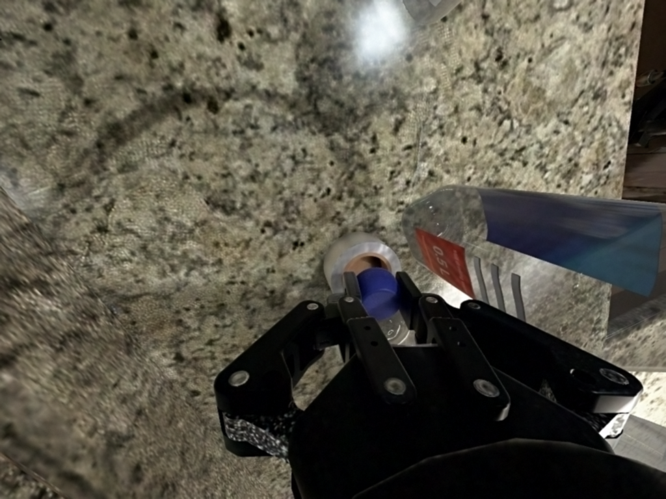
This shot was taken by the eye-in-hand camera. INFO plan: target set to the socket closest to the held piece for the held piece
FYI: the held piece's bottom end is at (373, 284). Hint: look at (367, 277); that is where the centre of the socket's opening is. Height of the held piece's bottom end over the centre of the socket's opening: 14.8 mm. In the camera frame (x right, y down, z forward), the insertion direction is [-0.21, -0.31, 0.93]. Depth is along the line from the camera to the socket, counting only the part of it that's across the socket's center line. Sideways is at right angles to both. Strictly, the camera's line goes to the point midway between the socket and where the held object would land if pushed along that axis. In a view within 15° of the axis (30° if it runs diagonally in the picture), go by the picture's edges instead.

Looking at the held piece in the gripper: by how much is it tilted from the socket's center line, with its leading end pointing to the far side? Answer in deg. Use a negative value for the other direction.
-3
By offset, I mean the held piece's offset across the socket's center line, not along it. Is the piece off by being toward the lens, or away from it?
Toward the lens, 2 mm.
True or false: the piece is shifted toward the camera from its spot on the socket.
True
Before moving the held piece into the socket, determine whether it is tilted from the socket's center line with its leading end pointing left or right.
Right
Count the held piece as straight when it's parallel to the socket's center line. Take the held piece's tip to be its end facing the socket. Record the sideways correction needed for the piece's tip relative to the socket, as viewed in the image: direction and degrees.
Left, 15°
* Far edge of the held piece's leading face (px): (384, 296)
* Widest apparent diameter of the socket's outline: 46 px
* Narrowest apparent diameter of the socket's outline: 39 px
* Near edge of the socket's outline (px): (354, 261)
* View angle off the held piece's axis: 40°
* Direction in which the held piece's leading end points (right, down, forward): [-0.04, -0.50, 0.87]
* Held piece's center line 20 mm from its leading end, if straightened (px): (385, 298)
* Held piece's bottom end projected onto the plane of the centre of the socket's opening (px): (366, 275)
